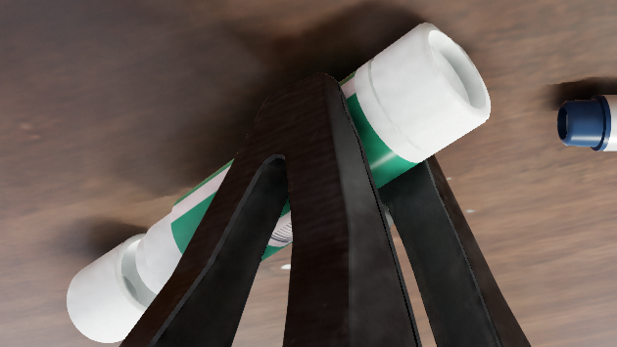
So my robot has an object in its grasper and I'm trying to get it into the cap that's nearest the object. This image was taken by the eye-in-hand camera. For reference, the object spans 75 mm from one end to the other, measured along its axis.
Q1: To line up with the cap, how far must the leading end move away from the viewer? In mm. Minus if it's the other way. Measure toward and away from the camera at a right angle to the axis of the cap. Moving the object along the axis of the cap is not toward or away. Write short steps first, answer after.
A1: Leading end at (163, 267), cap at (154, 273)
Gap along the axis ≈ 14.5 mm
Pushed straight in, it lands at (123, 290)
Its miss has a component of 35.1 px toward the viewer
Scale that way ≈ 3.82 px/mm
Offset = 35.1 / 3.82 = 9.2 mm
=> +9.2
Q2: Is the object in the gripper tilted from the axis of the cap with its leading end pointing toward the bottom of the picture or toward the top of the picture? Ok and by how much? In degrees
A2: Down, 3°
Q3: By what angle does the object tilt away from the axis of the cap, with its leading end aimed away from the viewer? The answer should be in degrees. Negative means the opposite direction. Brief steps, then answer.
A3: Leading end at (163, 267)
50 mm back along its center line: (343, 146)
If it were straight, that would be at (334, 166)
The difference has a component of 19.7 px away from the viewer
At about 3.37 px/mm, that's 19.7 / 3.37 = 5.8 mm
Its back end leans asin(5.8 / 50) = 7° that way, so its leading end points toward the viewer
=> -7
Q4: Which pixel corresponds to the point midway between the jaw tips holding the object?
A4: (349, 118)
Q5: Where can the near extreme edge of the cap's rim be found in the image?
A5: (126, 290)
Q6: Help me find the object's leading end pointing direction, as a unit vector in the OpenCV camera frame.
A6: [-0.75, 0.50, 0.44]
